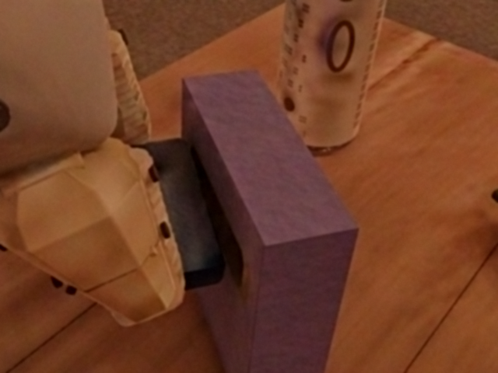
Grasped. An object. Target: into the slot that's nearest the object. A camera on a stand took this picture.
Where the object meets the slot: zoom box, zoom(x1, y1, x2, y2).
zoom(130, 40, 430, 340)
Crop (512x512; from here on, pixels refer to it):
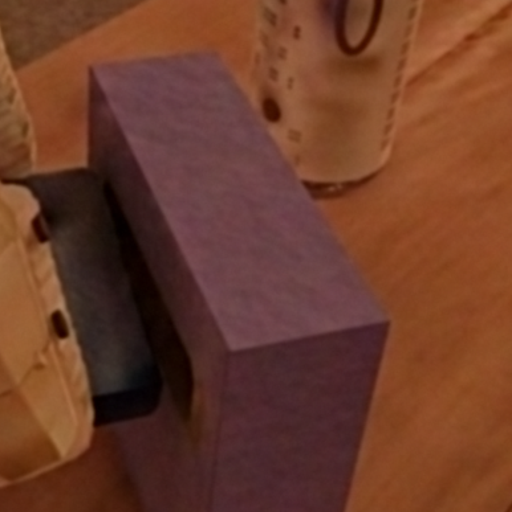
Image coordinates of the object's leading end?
[128, 282]
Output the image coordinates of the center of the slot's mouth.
[143, 292]
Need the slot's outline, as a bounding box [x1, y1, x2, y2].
[102, 169, 195, 433]
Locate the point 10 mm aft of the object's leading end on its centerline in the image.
[93, 288]
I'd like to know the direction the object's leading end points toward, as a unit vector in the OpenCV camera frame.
[0.95, -0.16, 0.25]
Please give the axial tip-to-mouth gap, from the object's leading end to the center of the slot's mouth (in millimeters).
3.3
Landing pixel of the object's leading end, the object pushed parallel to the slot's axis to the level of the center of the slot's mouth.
[139, 280]
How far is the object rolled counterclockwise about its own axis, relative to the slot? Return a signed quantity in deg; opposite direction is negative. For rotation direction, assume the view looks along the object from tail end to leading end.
-10.6
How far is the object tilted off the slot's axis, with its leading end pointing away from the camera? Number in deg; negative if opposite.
-2.2
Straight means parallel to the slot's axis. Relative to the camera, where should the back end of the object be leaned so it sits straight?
Toward the camera
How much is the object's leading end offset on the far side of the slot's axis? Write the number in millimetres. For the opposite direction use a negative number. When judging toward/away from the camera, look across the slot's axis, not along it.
2.1
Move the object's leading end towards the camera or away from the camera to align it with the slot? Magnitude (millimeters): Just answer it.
2.1 mm towards
